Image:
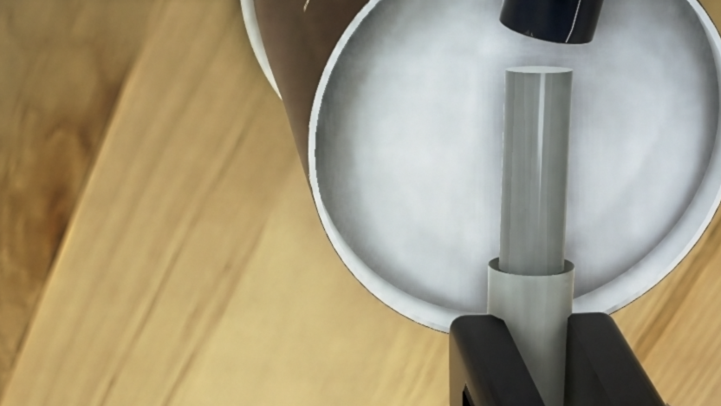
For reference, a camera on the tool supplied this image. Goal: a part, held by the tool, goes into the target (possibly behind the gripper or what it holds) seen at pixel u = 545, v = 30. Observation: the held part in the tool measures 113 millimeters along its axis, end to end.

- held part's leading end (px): (538, 69)
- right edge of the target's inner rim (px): (585, 39)
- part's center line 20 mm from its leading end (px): (533, 217)
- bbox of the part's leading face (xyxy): [505, 66, 573, 72]
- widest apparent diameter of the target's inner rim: 81 px
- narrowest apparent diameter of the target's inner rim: 17 px
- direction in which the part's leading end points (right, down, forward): [-0.01, -0.96, -0.29]
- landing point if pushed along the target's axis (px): (549, 28)
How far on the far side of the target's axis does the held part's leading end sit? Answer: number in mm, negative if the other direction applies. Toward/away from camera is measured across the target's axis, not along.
2
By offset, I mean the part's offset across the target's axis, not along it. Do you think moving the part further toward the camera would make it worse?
No
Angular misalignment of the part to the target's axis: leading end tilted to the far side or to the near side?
far side
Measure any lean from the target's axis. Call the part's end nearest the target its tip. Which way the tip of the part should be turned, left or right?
It should be turned to the right.
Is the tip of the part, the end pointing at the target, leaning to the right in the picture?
No
